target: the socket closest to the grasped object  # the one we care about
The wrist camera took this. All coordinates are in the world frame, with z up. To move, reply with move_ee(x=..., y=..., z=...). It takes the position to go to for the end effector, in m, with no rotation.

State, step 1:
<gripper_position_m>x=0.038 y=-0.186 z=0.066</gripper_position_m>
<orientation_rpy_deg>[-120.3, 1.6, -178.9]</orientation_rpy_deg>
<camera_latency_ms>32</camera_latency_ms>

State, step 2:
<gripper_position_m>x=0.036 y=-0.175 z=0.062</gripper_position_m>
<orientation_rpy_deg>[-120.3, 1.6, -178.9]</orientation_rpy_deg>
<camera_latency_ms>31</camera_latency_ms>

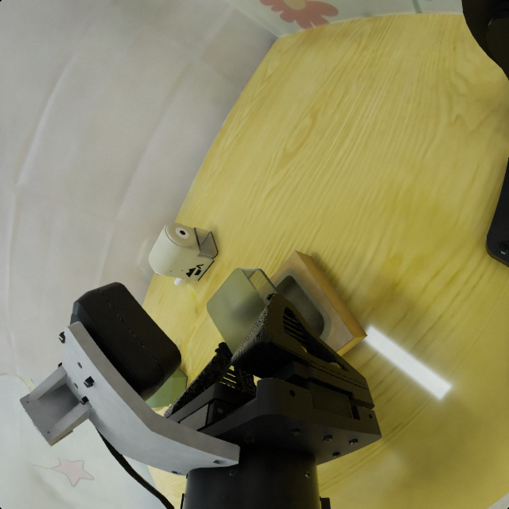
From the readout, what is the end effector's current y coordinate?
-0.175 m
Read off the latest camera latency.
31 ms
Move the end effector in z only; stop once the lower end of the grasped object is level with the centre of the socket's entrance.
move_ee(x=0.036, y=-0.175, z=0.035)
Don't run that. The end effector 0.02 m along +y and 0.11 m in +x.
move_ee(x=0.146, y=-0.155, z=0.062)
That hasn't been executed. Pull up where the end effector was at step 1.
x=0.038 y=-0.186 z=0.066
